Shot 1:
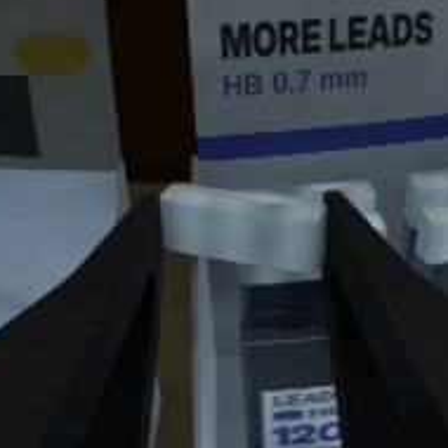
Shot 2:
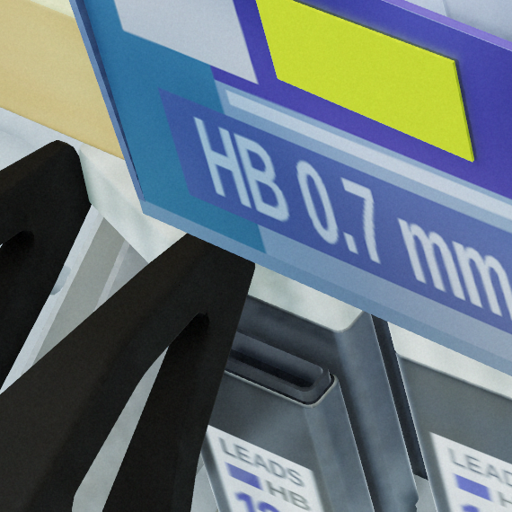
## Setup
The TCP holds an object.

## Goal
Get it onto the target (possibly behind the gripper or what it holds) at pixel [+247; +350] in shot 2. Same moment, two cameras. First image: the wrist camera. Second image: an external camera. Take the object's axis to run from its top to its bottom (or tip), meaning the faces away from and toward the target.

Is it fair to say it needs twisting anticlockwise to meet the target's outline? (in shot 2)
Yes
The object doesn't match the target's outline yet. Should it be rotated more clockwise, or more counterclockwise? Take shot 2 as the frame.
It should be rotated more counterclockwise.
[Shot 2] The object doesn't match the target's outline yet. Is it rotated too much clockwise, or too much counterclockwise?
It's rotated too much clockwise.
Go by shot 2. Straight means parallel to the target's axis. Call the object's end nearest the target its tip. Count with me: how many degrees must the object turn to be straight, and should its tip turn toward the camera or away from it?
2 degrees, away from the camera.
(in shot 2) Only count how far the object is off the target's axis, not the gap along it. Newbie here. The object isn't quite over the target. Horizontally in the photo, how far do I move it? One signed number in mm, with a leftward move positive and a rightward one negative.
-9.2 mm
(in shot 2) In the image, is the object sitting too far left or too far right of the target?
Left
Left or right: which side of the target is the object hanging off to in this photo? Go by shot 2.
left
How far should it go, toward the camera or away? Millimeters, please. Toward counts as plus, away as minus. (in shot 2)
+11.3 mm
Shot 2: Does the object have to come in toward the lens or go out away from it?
in
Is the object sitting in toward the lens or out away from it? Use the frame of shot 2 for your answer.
out
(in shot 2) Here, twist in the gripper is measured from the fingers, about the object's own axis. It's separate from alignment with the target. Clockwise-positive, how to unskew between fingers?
-19°
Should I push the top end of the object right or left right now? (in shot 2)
Left
